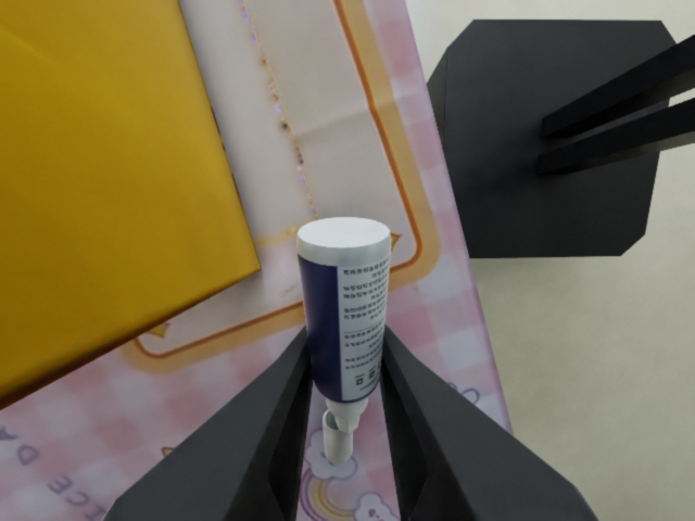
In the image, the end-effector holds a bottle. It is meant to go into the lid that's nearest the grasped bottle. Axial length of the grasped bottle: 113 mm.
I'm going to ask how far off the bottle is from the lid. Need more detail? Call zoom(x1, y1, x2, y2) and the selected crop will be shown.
zoom(280, 320, 440, 480)
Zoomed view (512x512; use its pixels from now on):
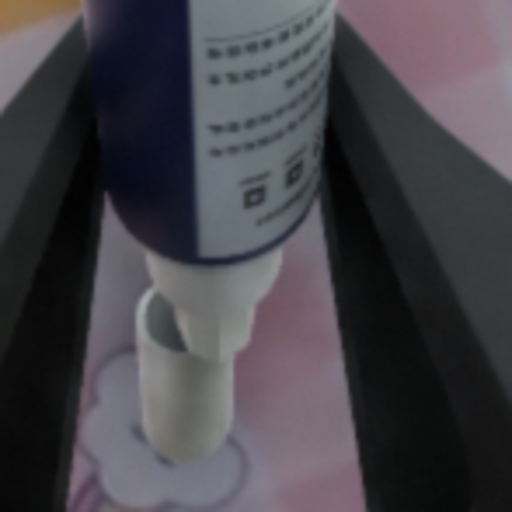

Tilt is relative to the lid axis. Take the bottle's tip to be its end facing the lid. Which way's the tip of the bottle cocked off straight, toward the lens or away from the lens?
Away

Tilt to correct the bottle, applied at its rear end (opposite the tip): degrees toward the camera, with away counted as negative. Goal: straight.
-19°

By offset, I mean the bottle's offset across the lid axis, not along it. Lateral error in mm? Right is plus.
5.4 mm

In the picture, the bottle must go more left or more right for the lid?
More left

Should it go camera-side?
No.

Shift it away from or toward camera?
Away

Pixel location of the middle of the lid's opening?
(185, 313)

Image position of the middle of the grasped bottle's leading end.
(215, 316)

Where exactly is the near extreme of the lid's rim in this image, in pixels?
(185, 352)

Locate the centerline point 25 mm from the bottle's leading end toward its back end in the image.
(214, 230)

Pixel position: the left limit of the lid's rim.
(143, 315)

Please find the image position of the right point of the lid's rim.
(227, 312)

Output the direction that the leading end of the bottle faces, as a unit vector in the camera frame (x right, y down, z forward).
[0.01, 0.89, 0.46]

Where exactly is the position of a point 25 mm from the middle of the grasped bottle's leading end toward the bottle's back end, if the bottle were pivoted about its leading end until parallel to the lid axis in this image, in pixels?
(214, 187)

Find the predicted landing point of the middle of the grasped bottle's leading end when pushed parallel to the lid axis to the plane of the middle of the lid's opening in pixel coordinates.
(216, 341)

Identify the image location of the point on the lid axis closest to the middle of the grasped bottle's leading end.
(185, 289)
